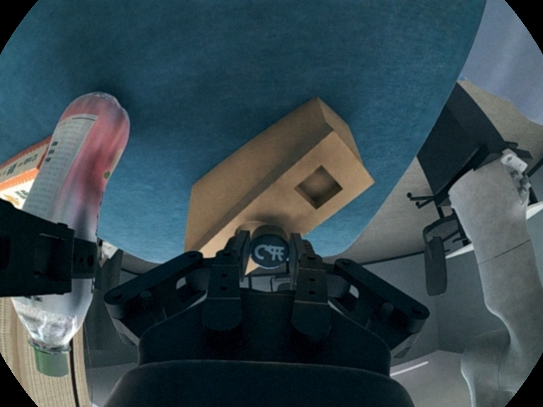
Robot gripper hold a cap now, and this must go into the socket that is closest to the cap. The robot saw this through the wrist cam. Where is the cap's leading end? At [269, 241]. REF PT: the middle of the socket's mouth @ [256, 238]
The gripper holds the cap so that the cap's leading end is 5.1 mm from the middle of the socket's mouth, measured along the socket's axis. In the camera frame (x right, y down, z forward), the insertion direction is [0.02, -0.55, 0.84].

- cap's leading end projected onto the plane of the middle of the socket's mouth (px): [269, 236]
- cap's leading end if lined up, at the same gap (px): [255, 242]
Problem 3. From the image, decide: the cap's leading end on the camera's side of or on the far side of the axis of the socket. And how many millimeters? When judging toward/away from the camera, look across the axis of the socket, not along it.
2.7 mm to the camera's side
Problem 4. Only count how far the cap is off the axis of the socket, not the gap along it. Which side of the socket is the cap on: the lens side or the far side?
the lens side
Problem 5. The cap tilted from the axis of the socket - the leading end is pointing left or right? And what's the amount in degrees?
0.9° right
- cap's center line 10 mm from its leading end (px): [269, 246]
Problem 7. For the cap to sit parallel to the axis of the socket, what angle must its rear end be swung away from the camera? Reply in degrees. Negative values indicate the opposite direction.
+16.8
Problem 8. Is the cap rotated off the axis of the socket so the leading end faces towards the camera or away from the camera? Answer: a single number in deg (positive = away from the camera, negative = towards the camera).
+16.8
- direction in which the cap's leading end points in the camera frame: [0.01, -0.28, 0.96]
